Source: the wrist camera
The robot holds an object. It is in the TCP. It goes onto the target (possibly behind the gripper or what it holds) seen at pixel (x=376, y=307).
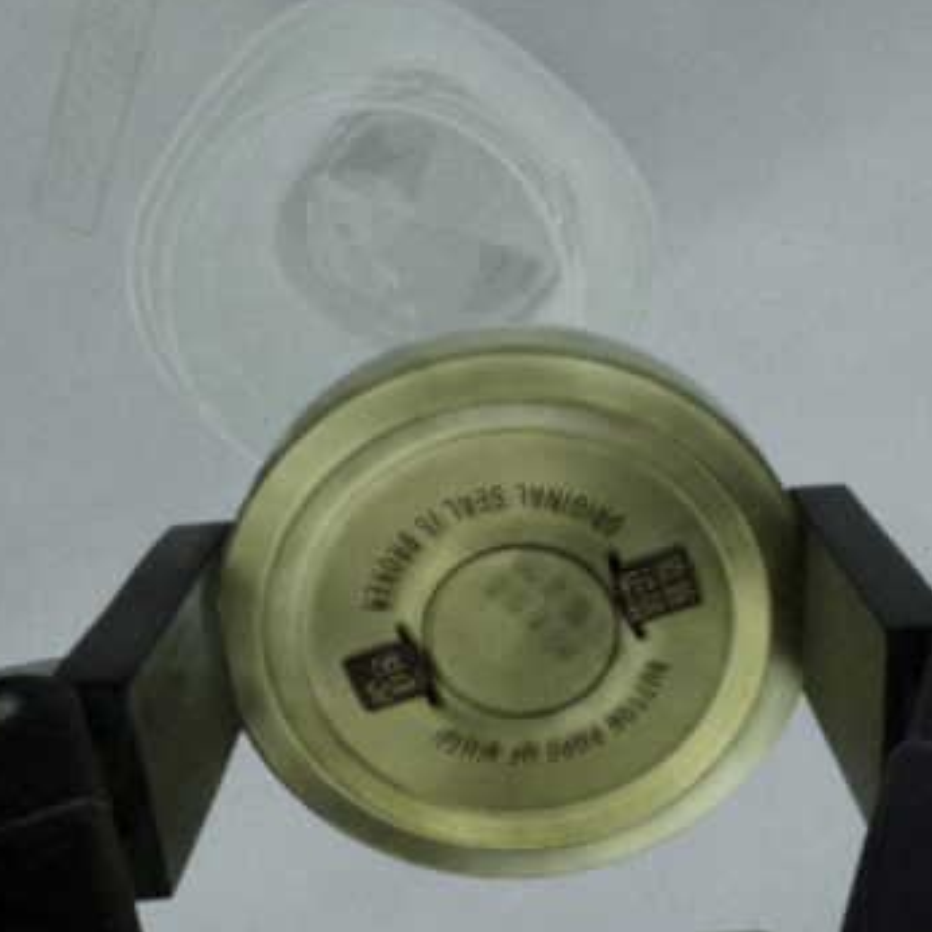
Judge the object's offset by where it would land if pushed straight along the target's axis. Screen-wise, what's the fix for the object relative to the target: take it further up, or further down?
Take it further up on the screen.
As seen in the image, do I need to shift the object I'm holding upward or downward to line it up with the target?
upward
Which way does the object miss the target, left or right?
right
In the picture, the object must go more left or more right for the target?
More left
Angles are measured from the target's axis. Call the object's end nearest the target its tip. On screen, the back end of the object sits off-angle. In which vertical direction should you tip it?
Up
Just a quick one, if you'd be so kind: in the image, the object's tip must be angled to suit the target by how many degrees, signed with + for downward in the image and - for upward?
+4°
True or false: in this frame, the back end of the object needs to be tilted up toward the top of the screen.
True
